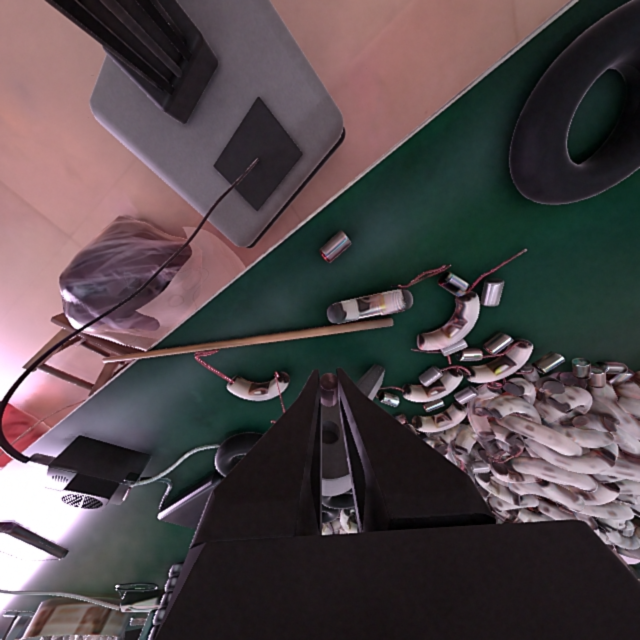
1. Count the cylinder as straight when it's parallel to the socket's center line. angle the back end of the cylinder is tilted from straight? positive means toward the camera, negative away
+10°

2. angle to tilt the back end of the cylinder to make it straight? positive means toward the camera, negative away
-10°

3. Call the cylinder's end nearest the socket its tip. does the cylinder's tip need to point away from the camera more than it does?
no

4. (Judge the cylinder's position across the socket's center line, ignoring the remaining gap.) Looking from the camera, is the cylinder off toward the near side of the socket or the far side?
Far side

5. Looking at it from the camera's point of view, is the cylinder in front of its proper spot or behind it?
behind
